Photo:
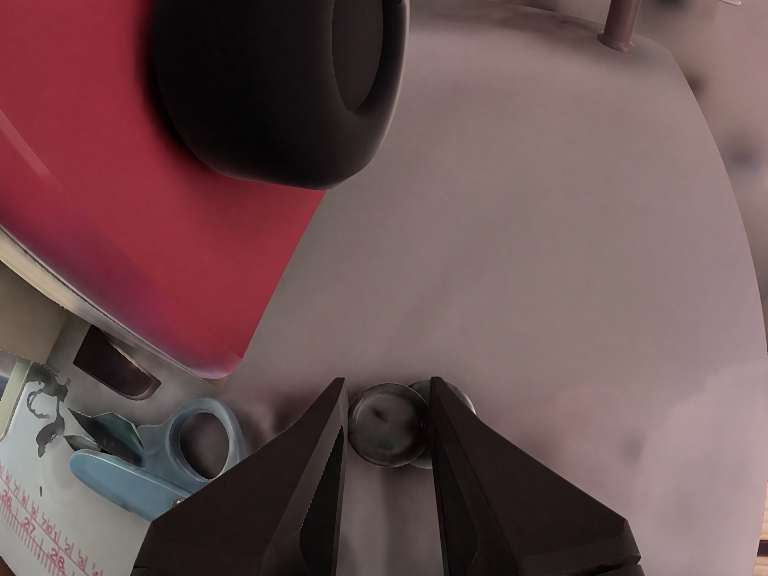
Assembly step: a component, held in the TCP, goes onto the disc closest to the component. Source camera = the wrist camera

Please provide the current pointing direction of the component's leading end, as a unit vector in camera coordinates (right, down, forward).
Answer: [0.02, 0.48, 0.87]
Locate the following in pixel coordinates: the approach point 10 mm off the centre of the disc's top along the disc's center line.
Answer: (431, 417)
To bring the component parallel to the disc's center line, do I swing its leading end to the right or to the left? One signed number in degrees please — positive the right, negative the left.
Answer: 4
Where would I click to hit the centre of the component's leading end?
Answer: (388, 425)
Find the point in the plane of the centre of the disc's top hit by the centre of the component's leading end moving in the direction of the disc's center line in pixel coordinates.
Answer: (389, 426)
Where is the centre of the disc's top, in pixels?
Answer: (431, 422)
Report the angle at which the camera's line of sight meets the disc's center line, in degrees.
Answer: 9
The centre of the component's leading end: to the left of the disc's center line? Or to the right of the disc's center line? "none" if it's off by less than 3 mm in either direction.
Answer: Left
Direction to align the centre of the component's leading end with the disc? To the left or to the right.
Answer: Right
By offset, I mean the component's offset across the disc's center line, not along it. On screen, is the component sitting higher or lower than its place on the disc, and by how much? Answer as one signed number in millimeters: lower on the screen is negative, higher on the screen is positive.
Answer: -1 mm
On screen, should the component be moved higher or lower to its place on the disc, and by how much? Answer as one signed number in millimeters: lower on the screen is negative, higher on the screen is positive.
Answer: +1 mm
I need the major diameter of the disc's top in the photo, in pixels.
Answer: 91
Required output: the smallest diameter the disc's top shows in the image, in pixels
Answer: 87
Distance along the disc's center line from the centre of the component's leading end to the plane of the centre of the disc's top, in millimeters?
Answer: Hard to tell from nearly end-on: roughly 0 to 7 mm. A look from the side would help.
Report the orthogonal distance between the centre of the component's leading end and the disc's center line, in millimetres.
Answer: 13
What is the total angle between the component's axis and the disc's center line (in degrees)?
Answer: 4
